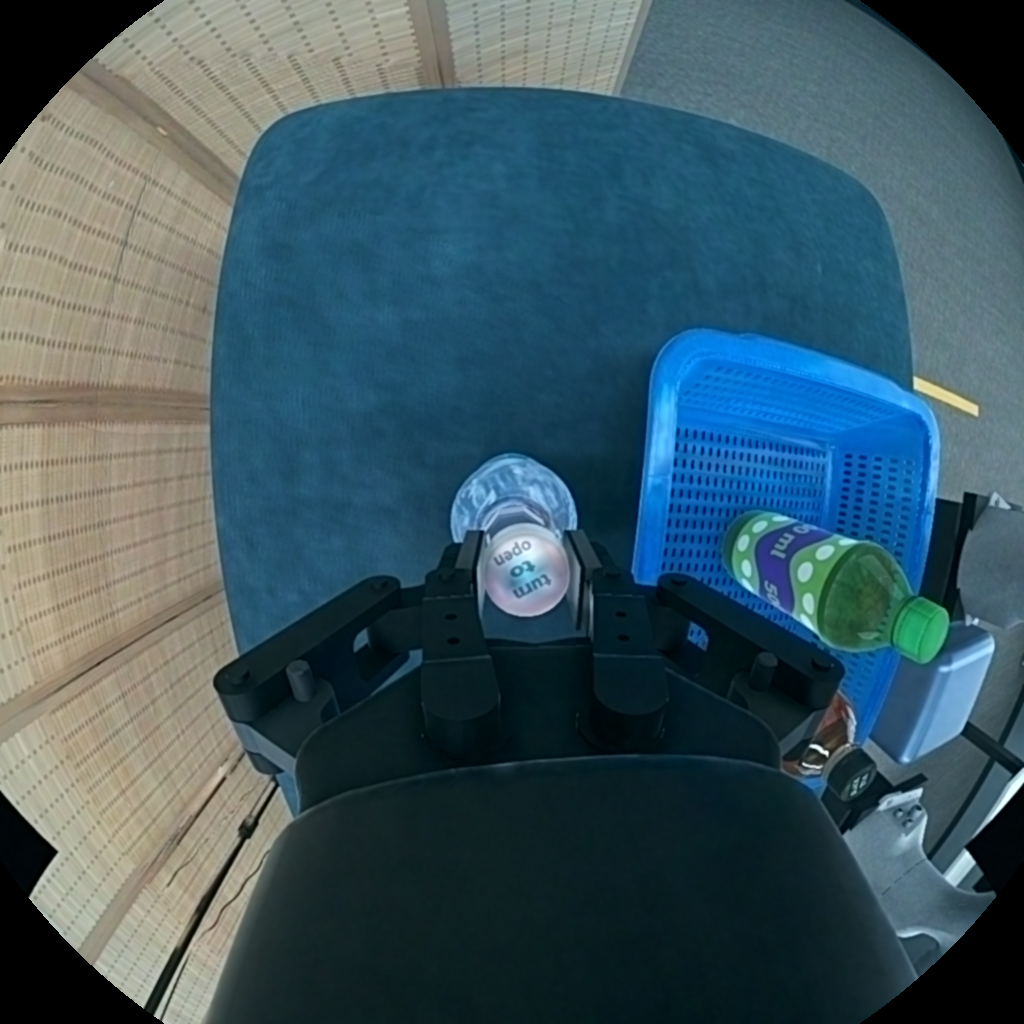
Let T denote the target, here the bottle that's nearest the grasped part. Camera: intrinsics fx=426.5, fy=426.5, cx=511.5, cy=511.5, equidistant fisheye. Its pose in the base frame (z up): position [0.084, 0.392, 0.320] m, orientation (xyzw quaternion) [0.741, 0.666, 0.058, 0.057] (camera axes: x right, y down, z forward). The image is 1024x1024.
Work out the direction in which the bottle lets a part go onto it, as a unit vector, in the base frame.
[0.00, 0.00, -1.00]

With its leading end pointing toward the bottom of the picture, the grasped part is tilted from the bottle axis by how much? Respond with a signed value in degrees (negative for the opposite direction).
+2

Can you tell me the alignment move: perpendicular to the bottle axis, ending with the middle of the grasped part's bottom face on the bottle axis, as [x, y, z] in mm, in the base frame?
[-7.0, -2.6, 0.0]

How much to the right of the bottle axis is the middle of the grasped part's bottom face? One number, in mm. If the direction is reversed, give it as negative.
+3.3

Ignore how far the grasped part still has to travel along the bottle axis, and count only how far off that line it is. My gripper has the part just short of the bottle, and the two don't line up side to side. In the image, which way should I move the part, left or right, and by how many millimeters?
Left, 3.3 mm

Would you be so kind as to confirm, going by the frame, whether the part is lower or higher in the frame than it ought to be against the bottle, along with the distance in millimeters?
Lower, 6.7 mm

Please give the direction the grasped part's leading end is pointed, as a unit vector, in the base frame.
[0.03, 0.00, -1.00]
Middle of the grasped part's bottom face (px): [524, 564]
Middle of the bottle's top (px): [515, 543]
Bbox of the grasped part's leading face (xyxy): [483, 523, 566, 603]
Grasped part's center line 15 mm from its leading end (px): [526, 575]
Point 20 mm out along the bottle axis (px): [516, 557]
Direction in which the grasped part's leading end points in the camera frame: [-0.01, -0.13, 0.99]
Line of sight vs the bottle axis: 14°
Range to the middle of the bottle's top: 16.1 cm
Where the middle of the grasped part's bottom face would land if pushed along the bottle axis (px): [524, 560]
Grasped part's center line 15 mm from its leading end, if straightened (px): [526, 576]
